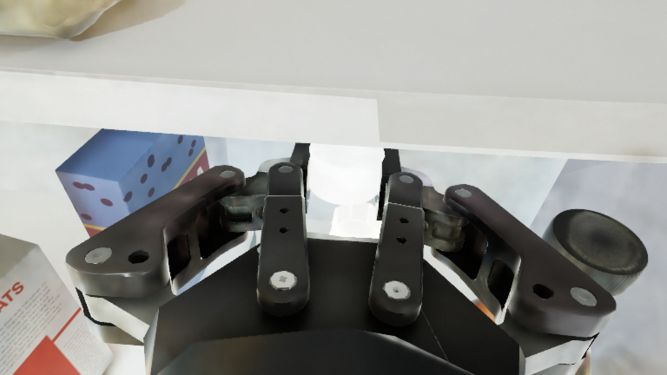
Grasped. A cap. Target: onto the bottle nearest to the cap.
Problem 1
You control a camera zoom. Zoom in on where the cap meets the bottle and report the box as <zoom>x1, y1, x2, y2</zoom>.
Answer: <zoom>260, 130, 410, 280</zoom>
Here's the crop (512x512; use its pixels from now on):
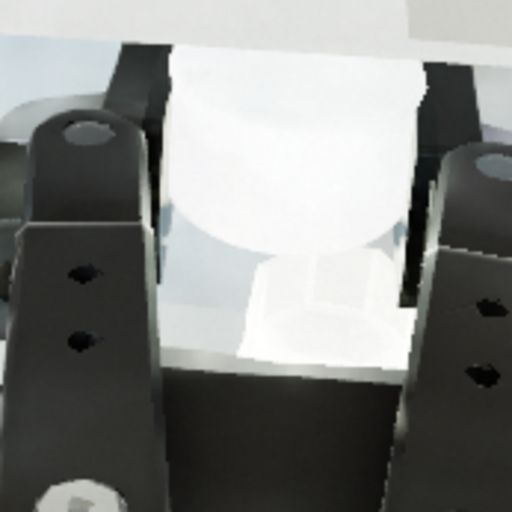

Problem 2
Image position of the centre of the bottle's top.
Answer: (336, 302)

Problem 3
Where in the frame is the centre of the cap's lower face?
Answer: (286, 179)

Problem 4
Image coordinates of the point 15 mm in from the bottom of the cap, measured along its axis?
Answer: (297, 74)

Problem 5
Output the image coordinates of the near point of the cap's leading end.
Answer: (274, 254)

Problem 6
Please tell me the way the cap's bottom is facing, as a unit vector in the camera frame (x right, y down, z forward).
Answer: [-0.07, 0.81, 0.59]

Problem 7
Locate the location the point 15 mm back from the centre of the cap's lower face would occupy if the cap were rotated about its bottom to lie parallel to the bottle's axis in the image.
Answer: (296, 82)

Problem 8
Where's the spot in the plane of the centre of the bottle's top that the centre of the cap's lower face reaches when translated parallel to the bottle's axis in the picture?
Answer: (273, 311)

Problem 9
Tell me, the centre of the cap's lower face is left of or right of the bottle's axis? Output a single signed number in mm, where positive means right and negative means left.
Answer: -8

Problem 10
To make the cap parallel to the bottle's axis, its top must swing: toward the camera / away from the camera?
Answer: toward

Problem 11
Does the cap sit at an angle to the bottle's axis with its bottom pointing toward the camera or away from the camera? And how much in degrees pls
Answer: toward, 6°

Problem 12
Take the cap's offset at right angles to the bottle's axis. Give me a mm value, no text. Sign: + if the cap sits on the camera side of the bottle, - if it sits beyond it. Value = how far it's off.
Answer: 3
